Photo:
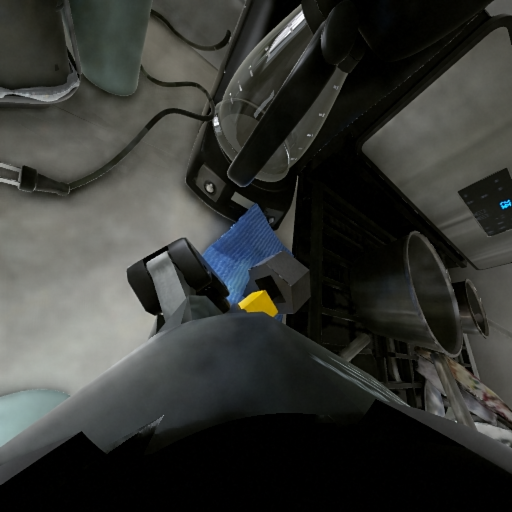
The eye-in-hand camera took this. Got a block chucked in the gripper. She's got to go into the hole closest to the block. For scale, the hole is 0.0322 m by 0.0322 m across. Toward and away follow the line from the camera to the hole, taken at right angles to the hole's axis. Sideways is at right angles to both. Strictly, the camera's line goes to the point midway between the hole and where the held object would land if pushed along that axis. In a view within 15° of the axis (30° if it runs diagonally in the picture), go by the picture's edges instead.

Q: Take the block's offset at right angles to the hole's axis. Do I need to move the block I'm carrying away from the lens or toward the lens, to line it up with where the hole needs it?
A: I need to move it toward the lens.

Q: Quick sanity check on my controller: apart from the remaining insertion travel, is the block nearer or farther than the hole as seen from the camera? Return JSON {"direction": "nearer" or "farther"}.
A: {"direction": "farther"}

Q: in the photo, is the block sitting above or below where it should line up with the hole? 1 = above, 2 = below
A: 2

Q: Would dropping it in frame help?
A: No
